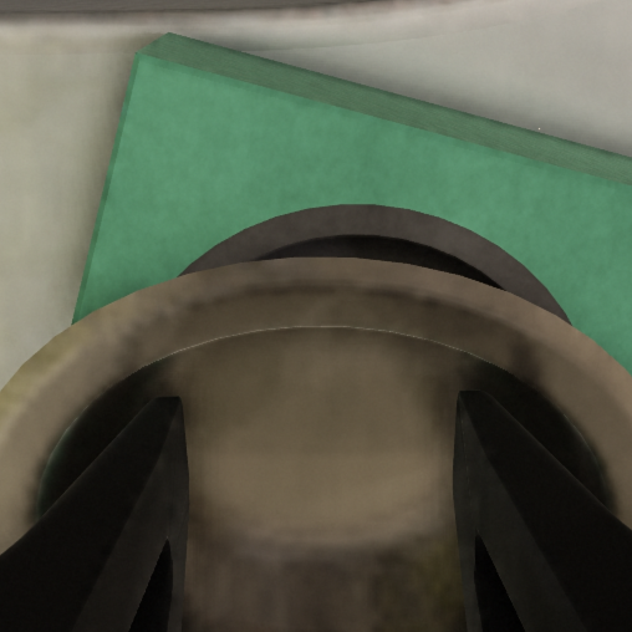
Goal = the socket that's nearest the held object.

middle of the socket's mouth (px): [355, 440]
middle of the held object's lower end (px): [323, 417]
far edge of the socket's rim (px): [359, 631]
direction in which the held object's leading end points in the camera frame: [0.00, -0.52, 0.86]
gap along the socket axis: 15.2 mm
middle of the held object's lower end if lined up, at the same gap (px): [358, 503]
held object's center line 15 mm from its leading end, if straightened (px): [322, 485]
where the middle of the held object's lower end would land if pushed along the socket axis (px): [324, 363]
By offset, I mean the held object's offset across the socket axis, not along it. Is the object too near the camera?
Yes
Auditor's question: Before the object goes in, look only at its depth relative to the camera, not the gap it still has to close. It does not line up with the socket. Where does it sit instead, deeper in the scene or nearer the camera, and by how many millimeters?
Nearer the camera, 10.6 mm
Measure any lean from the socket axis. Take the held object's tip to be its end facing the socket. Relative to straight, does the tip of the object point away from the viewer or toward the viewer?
toward
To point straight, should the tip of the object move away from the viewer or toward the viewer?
away
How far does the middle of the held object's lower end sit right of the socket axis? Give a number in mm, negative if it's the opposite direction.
-3.7
